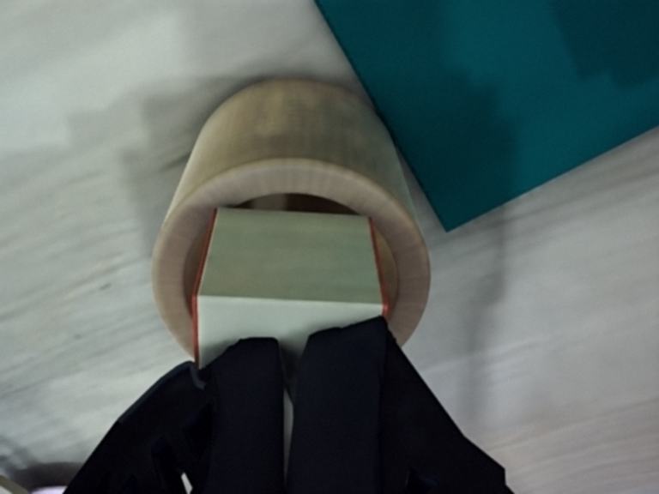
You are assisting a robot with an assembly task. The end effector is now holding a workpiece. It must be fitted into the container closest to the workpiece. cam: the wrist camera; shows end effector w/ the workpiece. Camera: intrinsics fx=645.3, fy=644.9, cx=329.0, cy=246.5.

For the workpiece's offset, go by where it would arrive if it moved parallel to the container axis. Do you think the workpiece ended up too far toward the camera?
Yes

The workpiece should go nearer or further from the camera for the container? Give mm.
Further, 4.9 mm.

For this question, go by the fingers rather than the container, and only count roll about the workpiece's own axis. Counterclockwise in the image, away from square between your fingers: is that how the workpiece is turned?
No

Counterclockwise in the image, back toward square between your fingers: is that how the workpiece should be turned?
Yes

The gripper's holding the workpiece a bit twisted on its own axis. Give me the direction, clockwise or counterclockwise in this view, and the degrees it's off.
Clockwise, 10.7°

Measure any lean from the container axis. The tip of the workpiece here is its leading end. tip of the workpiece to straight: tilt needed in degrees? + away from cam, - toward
+1.6°

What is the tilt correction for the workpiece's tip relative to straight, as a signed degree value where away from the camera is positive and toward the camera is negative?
+1.6°
